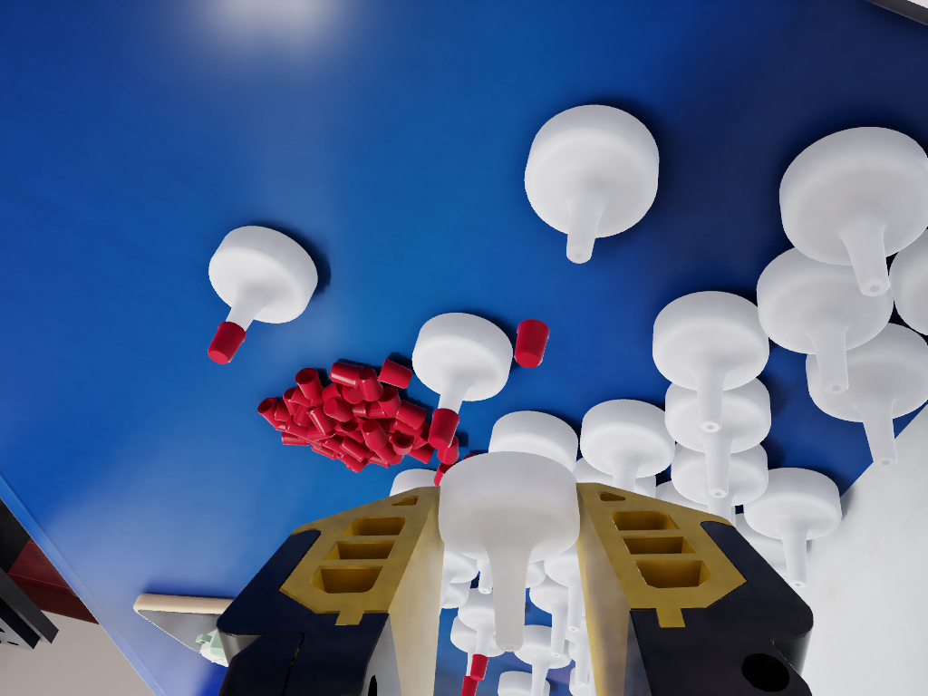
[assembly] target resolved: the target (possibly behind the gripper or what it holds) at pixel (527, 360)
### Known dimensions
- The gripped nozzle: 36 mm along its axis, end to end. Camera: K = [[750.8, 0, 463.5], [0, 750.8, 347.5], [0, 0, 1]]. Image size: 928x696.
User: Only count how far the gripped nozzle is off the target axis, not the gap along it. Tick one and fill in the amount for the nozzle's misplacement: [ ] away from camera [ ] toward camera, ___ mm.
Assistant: Away from camera, 8 mm

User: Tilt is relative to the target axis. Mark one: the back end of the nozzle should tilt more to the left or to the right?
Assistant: left

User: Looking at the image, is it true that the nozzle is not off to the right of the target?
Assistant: No

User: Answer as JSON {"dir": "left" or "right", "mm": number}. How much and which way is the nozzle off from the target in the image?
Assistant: {"dir": "right", "mm": 1}
